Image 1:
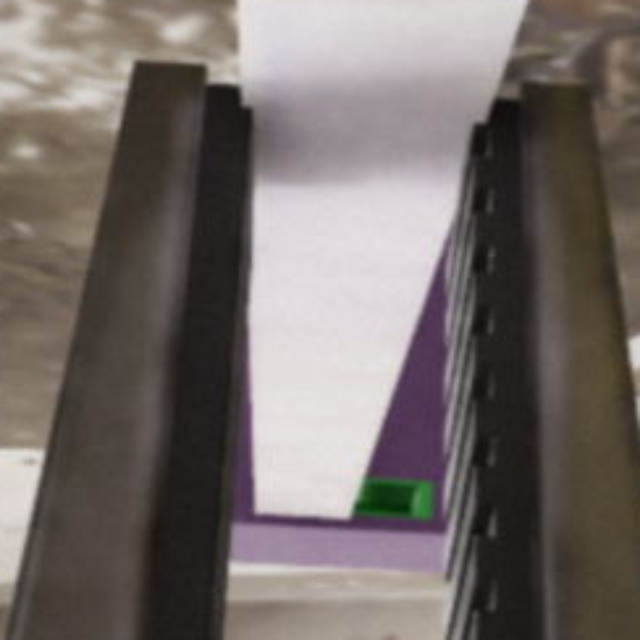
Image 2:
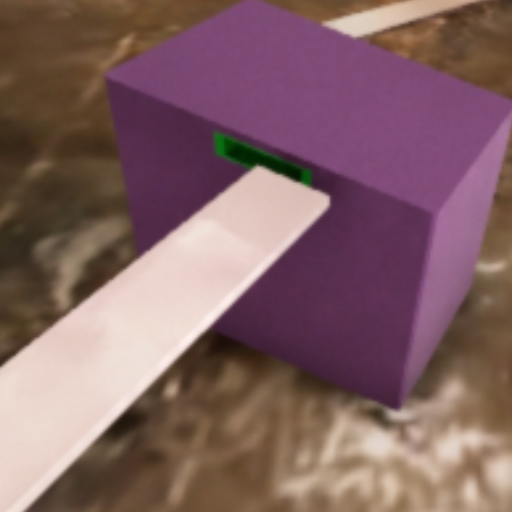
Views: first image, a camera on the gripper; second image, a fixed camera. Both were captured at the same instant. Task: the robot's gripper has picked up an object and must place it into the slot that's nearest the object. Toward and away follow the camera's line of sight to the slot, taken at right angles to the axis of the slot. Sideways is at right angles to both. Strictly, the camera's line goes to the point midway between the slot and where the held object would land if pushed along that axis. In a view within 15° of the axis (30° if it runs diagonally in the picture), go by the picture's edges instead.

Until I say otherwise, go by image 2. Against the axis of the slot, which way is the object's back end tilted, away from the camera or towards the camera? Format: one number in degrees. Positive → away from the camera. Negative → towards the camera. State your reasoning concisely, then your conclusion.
If it were straight, the object would be seen about 54° from end-on
It's seen about 52° from end-on
Its back end leans 54 - 52 = 2° towards the camera, so its leading end points away from the camera
Answer: -2
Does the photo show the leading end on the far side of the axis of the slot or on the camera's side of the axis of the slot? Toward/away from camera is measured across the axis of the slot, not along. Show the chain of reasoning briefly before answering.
Leading end at (293, 186), slot at (262, 162)
Gap along the axis ≈ 5.2 mm
Pushed straight in, it lands at (309, 170)
Its miss has a component of 26.7 px towards the camera
Scale that way ≈ 3.24 px/mm
Offset = 26.7 / 3.24 = 8.2 mm
Answer: camera's side
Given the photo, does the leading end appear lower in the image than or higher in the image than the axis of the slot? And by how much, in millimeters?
7.1 mm lower
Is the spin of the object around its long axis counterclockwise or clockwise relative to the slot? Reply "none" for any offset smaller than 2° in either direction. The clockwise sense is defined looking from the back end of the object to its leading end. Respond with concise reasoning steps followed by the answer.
Across its leading end, its midline runs from (257, 170) to (329, 201)
Matched to the slot, that would run from (257, 170) to (329, 201)
So it's rolled about 0°
Answer: none
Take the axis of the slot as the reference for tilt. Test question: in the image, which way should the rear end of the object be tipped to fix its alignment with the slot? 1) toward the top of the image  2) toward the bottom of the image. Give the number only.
2
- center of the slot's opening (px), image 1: (366, 496)
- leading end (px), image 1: (303, 507)
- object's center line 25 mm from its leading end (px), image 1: (306, 486)
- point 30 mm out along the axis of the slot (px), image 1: (376, 461)
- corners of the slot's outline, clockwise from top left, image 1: (315, 479), (419, 485), (418, 514), (313, 508)
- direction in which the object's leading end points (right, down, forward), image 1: [-0.10, 0.33, 0.94]
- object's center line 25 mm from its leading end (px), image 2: (191, 275)
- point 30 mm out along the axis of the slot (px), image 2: (138, 267)
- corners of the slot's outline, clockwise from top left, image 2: (223, 137), (302, 169), (301, 187), (224, 155)
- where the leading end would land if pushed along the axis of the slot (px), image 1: (302, 513)
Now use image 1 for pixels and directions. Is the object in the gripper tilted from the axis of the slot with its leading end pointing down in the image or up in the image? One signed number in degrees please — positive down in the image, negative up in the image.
-3
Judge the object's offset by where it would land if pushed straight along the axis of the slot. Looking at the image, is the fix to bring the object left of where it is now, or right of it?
The fix is to bring it right.
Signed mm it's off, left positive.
10.5 mm
